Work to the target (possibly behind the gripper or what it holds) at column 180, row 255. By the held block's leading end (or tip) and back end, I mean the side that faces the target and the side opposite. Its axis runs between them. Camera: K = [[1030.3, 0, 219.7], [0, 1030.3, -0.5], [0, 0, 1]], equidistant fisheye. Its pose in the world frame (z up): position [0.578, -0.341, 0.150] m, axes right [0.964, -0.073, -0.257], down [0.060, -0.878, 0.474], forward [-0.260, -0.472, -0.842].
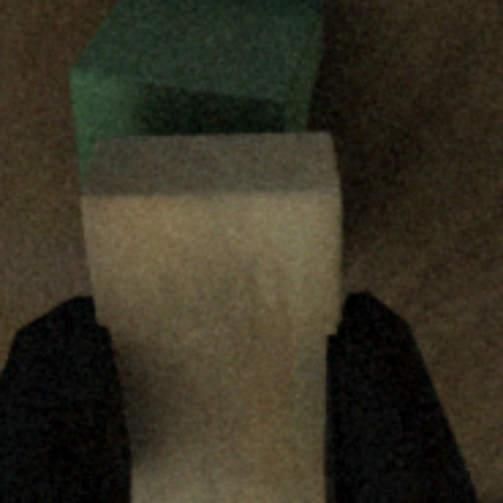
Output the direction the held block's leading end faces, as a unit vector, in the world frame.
[-0.24, -0.13, -0.96]

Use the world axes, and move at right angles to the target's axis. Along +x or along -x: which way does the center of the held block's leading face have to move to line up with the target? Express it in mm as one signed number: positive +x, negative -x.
-9.9

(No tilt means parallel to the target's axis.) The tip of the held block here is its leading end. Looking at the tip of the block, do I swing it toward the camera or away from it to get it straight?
Toward

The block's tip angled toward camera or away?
away

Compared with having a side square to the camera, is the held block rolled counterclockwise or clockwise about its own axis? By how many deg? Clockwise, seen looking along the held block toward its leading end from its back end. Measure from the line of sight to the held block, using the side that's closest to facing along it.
counterclockwise, 3.8°

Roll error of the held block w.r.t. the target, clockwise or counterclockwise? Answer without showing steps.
counterclockwise

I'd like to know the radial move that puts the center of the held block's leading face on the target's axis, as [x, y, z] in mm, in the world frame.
[-9.9, 1.1, 0.0]

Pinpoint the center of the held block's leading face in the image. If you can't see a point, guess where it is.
(226, 322)

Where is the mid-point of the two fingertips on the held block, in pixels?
(224, 347)

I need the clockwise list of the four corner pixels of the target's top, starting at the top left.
(64, 68), (289, 101), (276, 403), (99, 367)

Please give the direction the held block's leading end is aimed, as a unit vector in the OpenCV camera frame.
[0.02, -0.35, 0.94]

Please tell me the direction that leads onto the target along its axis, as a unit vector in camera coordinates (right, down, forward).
[0.26, -0.47, 0.84]

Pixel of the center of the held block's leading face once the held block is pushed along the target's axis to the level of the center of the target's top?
(245, 269)
